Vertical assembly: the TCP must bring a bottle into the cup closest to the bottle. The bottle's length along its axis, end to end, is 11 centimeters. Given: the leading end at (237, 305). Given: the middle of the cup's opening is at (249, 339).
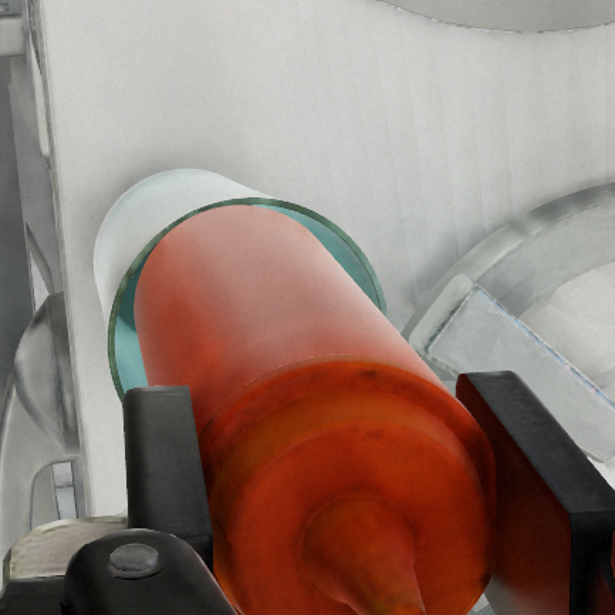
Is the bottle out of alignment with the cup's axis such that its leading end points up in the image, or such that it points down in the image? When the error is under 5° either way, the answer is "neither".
neither
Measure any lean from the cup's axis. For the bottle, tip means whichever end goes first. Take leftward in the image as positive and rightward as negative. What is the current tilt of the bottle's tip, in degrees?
-3°
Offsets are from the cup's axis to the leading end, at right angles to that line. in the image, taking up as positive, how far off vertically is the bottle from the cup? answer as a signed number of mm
+6.0 mm
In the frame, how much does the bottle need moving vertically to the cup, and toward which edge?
6.0 mm, toward the bottom edge
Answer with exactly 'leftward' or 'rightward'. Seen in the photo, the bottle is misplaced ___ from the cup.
leftward
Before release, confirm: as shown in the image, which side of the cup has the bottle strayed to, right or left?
Left
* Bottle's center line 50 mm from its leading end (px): (289, 410)
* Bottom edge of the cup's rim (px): (248, 471)
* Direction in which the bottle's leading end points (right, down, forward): [-0.03, -0.15, 0.99]
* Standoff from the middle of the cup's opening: 1.2 mm
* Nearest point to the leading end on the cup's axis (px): (251, 341)
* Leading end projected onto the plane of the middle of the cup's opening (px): (235, 303)
